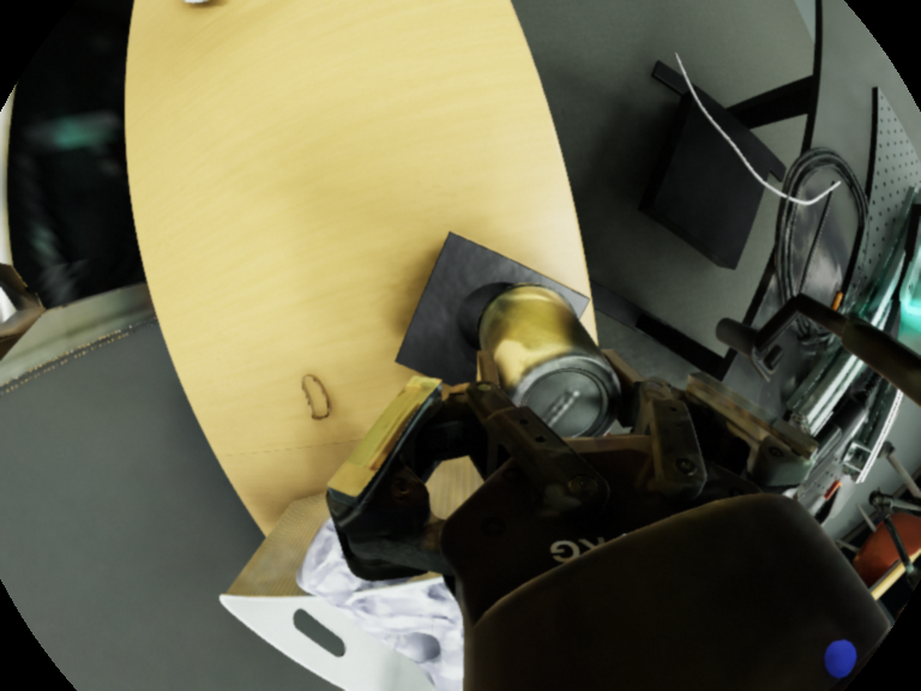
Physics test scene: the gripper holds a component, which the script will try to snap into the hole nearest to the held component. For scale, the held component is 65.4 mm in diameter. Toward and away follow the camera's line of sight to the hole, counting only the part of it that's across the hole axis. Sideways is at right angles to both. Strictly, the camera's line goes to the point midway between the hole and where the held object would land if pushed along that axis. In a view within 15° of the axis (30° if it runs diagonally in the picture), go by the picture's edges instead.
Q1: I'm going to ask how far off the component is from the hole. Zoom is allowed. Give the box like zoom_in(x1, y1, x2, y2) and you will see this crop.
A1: zoom_in(410, 200, 650, 440)
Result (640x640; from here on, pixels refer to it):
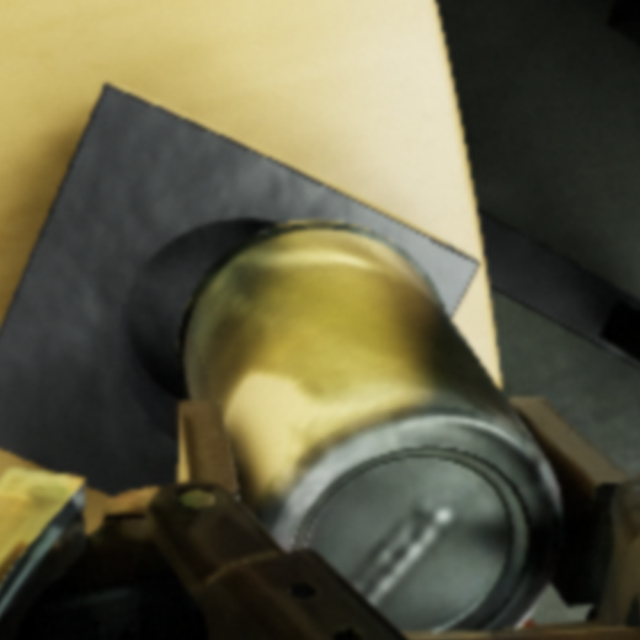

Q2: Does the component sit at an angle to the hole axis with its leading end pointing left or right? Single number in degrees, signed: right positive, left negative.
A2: -1

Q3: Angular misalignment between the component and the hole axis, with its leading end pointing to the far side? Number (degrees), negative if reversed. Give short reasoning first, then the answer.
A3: If it were straight, the component would be seen about 18° from end-on
It's seen about 21° from end-on
Its tail end leans 21 - 18 = 3° to the far side, so its leading end points to the near side
Answer: -3

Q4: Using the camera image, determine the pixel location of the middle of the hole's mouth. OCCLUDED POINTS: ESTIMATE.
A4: (246, 343)

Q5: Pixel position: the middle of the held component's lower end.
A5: (316, 355)

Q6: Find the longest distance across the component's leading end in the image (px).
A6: 274 px

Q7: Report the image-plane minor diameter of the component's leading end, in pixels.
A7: 256 px

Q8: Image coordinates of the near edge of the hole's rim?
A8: (200, 223)

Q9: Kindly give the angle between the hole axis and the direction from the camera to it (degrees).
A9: 15°

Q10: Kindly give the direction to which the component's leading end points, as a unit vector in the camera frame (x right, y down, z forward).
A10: [0.02, -0.35, 0.94]

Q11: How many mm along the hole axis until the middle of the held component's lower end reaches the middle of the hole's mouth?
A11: Unclear at this size: about 20 to 45 mm. A closer look would help.

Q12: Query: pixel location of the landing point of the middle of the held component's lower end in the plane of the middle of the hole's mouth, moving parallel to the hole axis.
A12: (304, 331)

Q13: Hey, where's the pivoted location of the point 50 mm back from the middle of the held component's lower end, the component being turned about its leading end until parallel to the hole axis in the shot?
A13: (351, 429)

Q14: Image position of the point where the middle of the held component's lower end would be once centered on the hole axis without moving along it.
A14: (252, 369)

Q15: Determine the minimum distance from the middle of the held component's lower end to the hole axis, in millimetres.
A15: 15.3 mm
